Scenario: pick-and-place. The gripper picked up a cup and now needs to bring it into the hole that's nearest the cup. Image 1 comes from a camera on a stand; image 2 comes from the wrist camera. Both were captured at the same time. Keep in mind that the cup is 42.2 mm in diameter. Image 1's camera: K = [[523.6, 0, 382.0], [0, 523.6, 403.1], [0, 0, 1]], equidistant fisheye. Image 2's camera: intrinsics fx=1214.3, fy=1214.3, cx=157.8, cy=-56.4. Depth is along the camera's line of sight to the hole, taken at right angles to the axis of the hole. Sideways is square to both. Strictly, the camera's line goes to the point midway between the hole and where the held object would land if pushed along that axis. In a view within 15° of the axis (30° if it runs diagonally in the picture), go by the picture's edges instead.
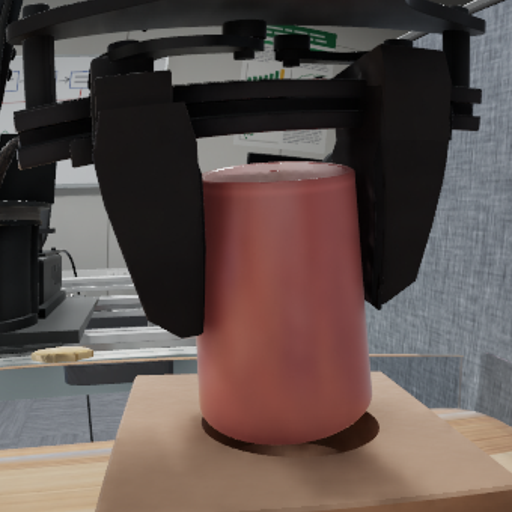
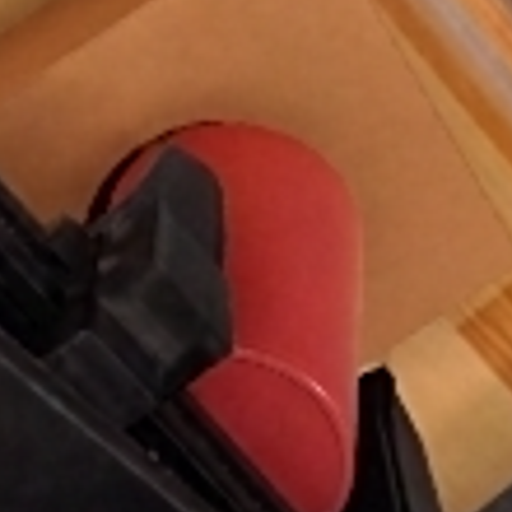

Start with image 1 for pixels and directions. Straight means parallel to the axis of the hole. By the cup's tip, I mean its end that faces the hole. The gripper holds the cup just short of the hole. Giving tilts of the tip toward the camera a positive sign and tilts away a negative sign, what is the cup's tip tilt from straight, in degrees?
-14.4°
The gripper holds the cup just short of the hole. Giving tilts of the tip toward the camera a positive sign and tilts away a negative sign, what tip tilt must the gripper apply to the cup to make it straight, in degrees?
+14.4°
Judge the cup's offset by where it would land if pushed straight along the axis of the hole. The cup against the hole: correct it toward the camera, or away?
toward the camera
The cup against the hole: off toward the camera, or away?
away
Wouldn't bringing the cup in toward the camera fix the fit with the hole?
Yes
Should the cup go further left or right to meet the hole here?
right
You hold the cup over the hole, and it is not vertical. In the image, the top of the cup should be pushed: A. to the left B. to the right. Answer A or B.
B
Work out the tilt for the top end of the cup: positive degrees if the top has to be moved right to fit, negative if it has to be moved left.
+5.2°
